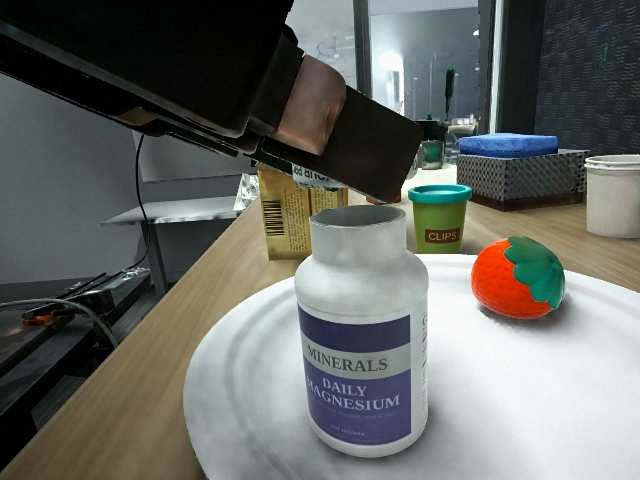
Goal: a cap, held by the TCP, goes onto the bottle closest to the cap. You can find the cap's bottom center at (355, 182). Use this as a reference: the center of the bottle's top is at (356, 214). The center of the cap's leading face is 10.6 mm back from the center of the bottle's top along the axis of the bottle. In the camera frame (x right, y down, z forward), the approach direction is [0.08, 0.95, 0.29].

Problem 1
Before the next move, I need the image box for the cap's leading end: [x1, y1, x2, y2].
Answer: [295, 177, 416, 189]

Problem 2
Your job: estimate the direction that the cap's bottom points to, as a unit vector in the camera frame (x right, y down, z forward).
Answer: [0.09, 0.98, 0.20]

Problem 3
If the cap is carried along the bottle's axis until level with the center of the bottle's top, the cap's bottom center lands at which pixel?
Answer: (356, 214)

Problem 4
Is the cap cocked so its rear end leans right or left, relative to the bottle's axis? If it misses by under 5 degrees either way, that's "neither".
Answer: neither

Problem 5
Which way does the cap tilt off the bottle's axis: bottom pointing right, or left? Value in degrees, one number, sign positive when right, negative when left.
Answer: 1

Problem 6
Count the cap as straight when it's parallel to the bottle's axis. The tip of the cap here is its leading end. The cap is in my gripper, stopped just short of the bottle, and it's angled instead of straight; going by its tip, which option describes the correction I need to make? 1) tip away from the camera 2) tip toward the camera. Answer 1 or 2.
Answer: 1

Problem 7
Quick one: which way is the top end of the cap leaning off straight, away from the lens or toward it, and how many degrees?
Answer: Away from the lens, 5°
